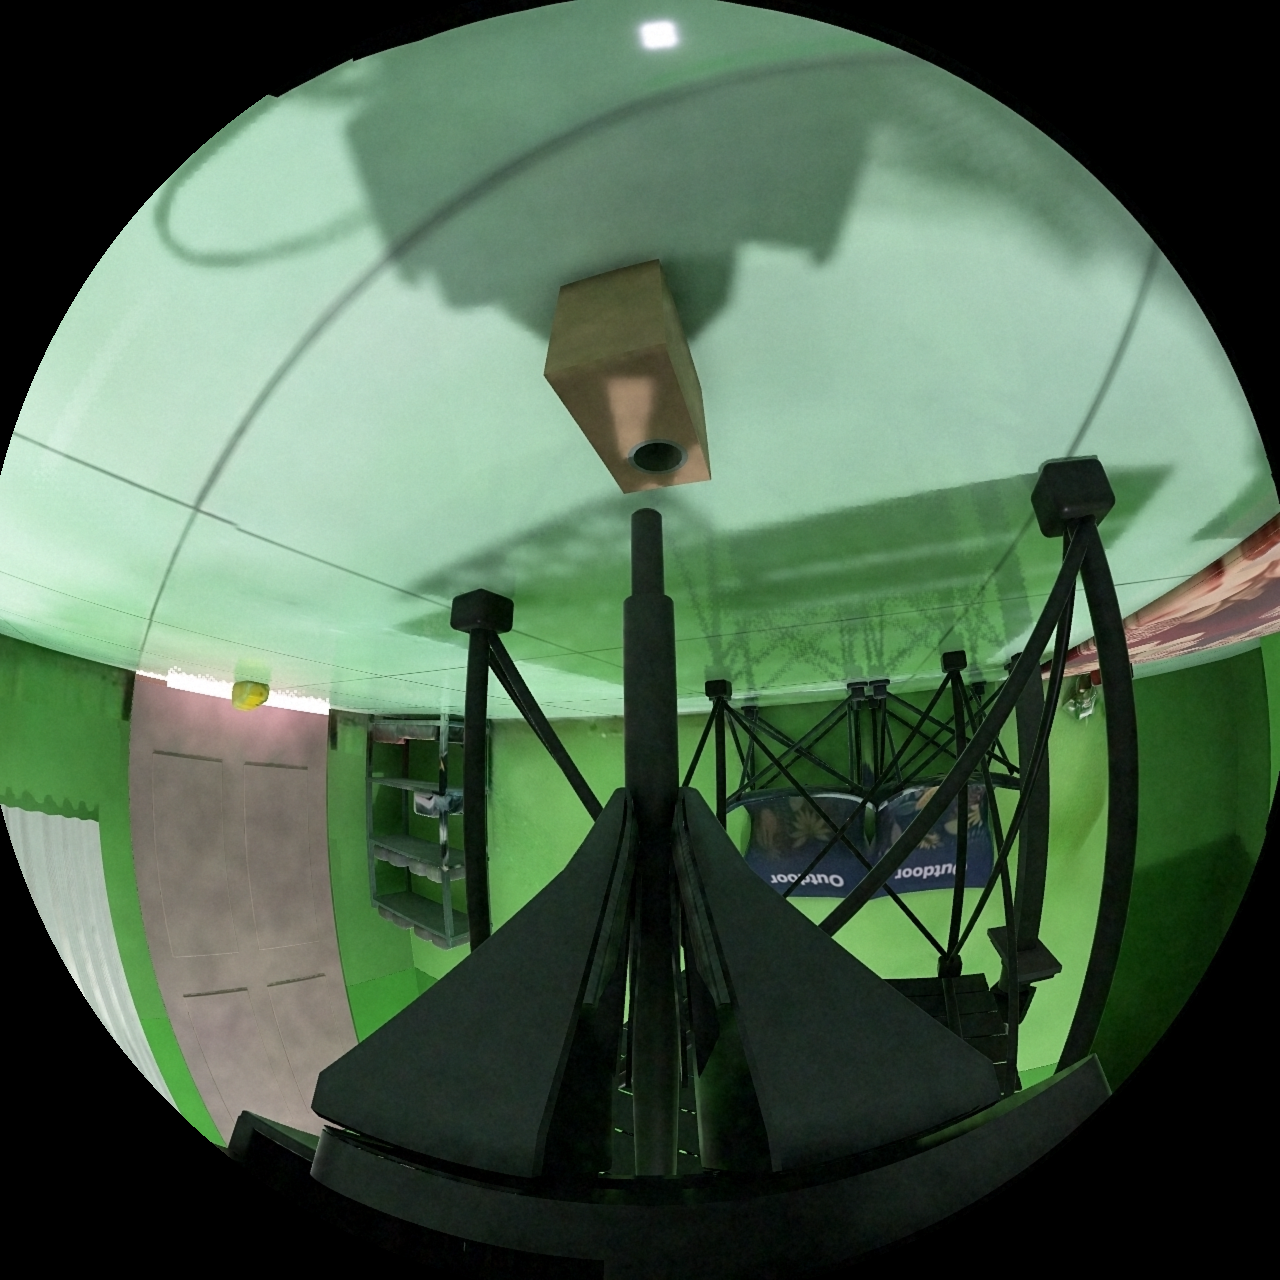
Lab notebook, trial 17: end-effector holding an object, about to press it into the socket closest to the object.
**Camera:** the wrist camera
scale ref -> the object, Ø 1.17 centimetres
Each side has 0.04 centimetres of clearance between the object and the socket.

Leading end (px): (646, 514)
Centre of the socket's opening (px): (657, 457)
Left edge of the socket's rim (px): (633, 458)
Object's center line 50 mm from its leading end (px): (650, 720)
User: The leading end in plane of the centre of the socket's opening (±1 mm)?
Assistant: No
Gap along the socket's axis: 0.016 m
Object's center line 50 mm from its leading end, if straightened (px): (649, 720)
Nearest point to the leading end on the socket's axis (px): (659, 508)
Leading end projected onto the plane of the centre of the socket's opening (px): (645, 464)
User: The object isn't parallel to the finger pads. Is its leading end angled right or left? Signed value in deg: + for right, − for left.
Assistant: 0
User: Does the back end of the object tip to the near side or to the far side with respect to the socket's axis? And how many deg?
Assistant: 0°
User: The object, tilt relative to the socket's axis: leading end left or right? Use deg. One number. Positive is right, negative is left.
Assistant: 0
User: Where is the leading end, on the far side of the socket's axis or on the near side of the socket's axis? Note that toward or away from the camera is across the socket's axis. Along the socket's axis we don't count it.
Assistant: Far side
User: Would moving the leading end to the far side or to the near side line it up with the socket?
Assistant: Near side
